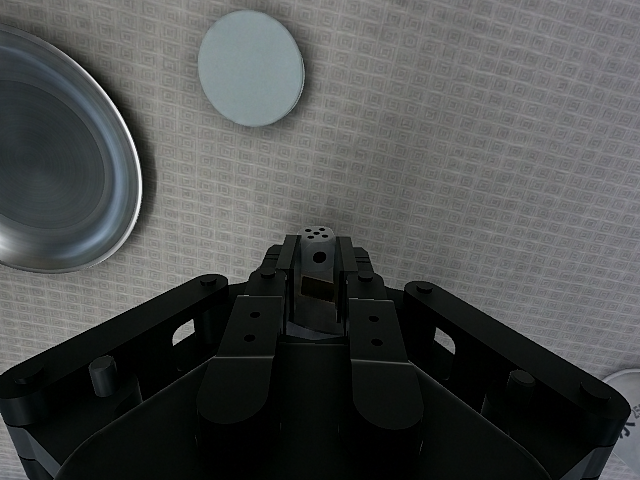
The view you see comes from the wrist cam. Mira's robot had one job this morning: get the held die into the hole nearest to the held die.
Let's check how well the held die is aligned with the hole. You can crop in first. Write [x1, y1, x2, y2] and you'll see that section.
[230, 210, 350, 330]
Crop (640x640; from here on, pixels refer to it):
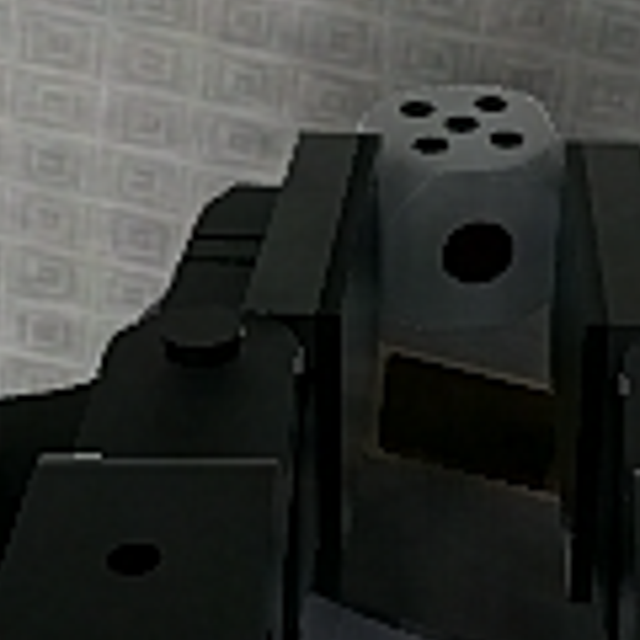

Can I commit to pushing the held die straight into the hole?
No. Tilt the held die's tail end 13 deg right and 9 deg farther from the camera, pivoting on its leading end. Turn it 13 deg clockwise, as seen from its tail end. Shift the held die 5.8 mm right and 1.4 mm closer to the camera. Then guide it straight in.

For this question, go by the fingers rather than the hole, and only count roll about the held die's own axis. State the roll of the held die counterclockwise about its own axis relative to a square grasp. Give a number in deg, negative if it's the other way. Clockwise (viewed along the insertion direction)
13

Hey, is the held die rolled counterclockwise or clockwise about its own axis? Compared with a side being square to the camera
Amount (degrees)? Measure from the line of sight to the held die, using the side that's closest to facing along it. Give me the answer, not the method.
counterclockwise, 12 deg
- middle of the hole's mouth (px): (480, 422)
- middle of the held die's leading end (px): (458, 284)
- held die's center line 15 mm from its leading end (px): (461, 138)
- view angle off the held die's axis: 57 deg
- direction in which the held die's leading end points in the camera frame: [-0.02, 0.87, 0.49]
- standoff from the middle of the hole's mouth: 12.0 mm
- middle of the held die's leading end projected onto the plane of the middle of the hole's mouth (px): (423, 396)
